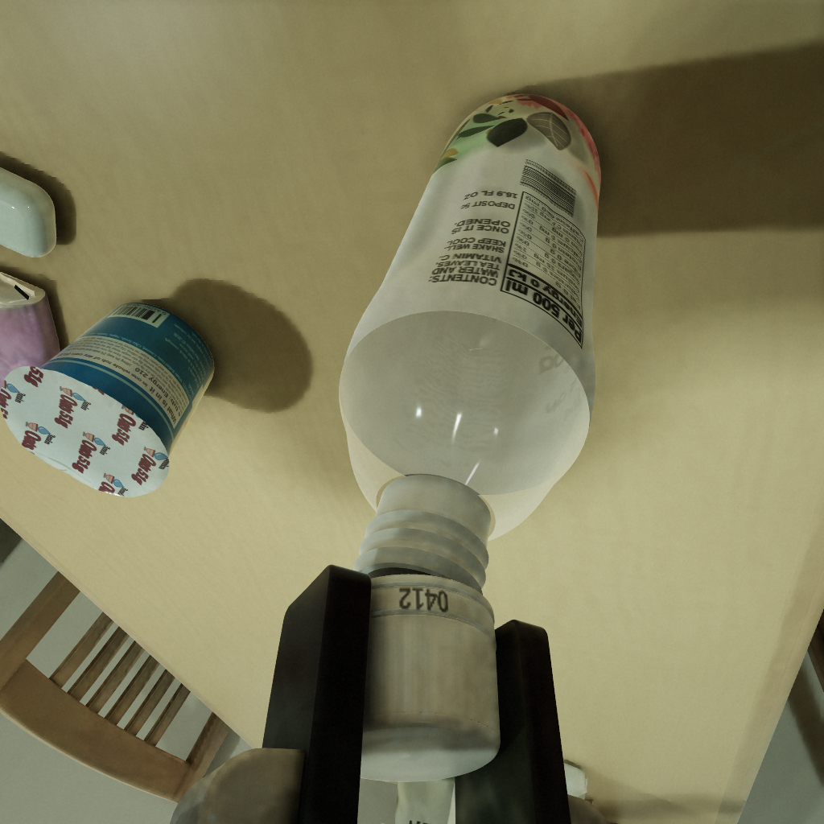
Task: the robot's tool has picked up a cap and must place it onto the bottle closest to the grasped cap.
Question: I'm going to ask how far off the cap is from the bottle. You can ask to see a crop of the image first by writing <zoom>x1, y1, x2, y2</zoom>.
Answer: <zoom>260, 470, 560, 770</zoom>
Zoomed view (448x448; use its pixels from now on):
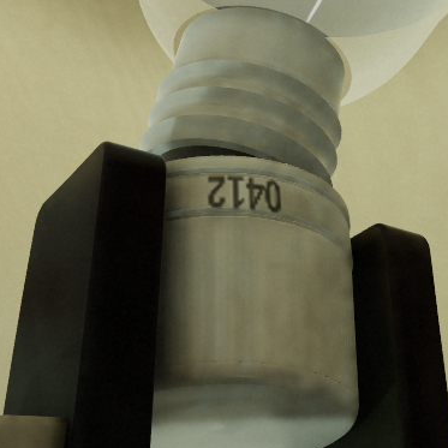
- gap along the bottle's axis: 6.1 mm
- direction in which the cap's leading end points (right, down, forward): [-0.02, -0.69, 0.72]
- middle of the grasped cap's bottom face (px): x=219, y=222
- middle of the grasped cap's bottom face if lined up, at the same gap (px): x=218, y=234
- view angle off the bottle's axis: 63°
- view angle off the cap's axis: 63°
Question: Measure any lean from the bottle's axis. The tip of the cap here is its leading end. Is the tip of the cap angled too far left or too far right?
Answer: Too far left
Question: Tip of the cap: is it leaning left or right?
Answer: Left.
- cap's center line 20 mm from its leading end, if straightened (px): x=177, y=389
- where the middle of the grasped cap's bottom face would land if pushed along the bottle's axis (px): x=230, y=179
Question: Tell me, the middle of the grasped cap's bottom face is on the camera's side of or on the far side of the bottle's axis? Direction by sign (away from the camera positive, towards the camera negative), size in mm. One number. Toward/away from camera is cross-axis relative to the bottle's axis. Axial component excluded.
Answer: -3.3
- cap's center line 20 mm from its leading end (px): x=221, y=393
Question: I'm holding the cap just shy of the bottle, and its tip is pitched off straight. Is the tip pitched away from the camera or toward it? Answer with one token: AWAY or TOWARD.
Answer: AWAY
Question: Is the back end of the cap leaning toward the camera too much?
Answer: Yes
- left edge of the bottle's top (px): x=138, y=166
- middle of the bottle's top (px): x=229, y=191
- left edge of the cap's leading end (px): x=89, y=216
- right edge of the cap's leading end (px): x=345, y=228
